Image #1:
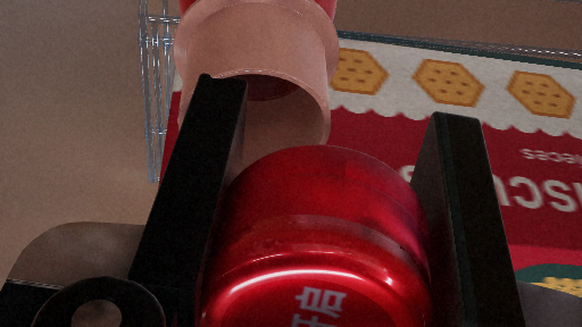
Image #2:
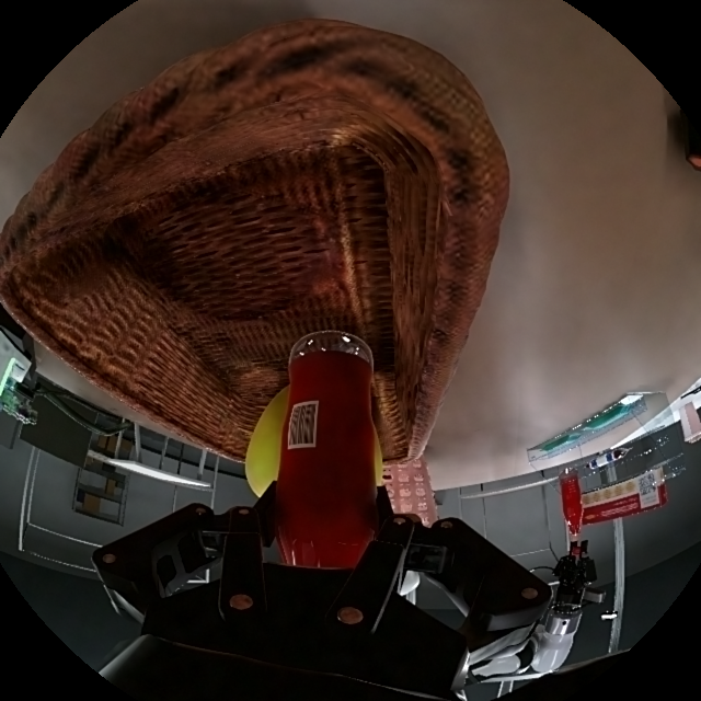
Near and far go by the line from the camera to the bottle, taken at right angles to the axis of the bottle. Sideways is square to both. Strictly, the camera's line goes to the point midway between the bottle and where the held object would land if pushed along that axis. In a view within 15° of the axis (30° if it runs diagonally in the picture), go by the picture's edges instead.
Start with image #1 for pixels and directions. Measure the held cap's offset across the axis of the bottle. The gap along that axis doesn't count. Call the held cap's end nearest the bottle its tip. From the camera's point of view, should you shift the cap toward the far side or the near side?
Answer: The near side

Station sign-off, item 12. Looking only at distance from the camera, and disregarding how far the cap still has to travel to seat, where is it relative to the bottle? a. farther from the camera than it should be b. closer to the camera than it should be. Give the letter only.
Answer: a

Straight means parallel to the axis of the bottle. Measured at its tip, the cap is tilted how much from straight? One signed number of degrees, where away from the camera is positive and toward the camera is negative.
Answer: +13.1°

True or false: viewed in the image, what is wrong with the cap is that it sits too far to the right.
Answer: True

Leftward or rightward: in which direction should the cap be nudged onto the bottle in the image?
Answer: Leftward

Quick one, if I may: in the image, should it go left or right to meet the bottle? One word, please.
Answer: left

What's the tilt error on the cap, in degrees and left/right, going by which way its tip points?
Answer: 7.8° right

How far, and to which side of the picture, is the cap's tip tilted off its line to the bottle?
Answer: 7.8° to the right
